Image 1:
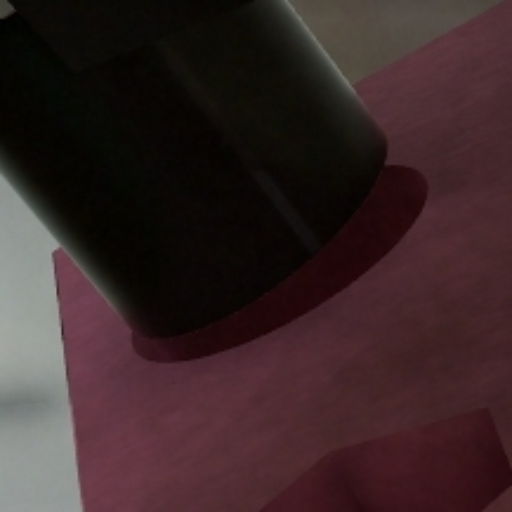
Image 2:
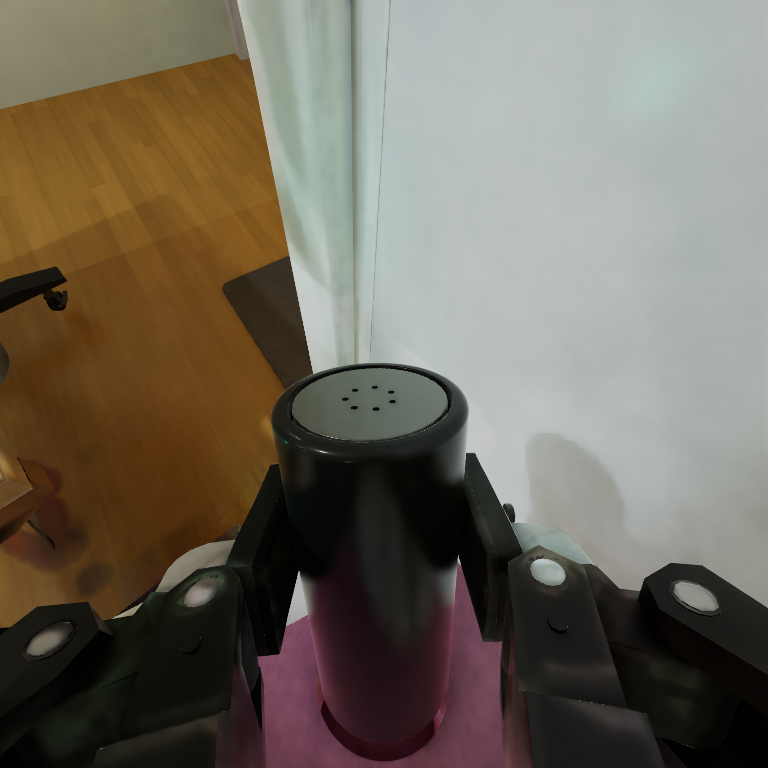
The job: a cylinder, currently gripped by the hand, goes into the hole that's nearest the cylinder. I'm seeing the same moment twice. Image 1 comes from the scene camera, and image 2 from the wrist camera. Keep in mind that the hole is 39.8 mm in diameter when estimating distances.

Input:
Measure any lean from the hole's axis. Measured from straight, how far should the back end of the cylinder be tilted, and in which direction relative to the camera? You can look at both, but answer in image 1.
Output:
2°, away from the camera
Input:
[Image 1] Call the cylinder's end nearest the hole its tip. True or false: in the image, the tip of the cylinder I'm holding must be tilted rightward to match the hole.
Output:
False
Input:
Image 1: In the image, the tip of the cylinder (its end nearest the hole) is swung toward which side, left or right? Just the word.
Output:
right
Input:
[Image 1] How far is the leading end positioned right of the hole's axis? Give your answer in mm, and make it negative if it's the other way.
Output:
-0.2
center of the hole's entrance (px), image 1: (278, 262)
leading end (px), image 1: (257, 230)
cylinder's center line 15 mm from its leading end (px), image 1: (182, 135)
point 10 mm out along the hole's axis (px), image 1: (237, 192)
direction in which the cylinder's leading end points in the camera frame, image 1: [0.59, 0.72, 0.37]
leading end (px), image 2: (384, 666)
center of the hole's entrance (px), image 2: (382, 675)
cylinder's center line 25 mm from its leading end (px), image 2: (381, 610)
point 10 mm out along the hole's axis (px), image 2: (384, 658)
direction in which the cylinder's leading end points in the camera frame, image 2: [0.03, 0.90, 0.42]
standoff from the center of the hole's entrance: 4.6 mm
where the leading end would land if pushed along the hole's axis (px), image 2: (383, 674)
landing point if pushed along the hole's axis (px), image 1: (275, 262)
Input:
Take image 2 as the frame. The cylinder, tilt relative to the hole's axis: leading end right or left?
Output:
right
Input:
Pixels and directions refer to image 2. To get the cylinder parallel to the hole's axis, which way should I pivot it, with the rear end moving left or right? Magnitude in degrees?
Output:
6° right
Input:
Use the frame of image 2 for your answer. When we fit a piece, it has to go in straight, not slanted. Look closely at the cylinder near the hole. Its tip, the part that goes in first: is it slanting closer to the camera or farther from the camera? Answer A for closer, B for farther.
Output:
A
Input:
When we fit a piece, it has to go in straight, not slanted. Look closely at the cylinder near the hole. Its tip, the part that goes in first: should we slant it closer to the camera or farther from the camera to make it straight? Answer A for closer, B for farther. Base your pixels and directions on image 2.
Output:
B
